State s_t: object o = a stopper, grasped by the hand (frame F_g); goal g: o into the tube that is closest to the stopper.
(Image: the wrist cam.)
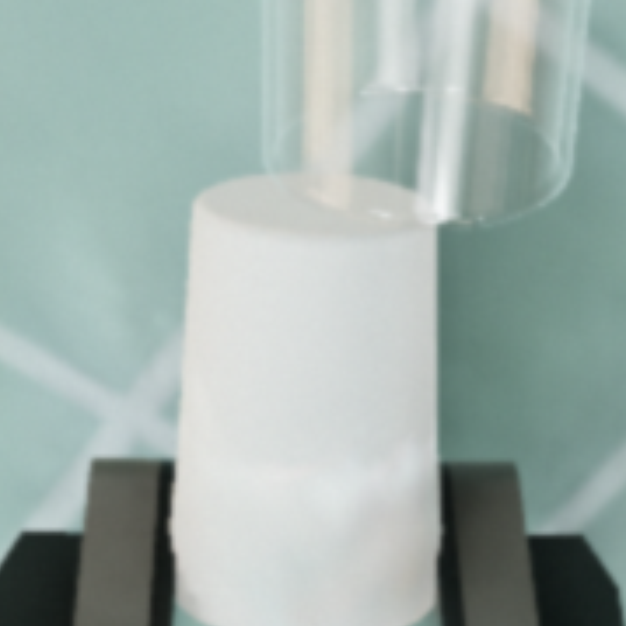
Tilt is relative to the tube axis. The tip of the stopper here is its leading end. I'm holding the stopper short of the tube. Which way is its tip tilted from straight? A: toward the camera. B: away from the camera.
B
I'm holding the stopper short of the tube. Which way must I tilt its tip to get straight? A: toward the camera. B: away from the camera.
A
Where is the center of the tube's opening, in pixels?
(416, 158)
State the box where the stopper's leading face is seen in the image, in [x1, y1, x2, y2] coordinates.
[191, 169, 436, 234]
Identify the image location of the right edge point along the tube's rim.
(557, 163)
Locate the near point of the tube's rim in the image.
(417, 225)
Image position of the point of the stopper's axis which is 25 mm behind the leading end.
(305, 546)
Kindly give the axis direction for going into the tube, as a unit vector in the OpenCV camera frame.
[0.03, -0.78, -0.63]
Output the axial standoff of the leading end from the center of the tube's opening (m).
0.003 m
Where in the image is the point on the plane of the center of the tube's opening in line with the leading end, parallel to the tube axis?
(315, 156)
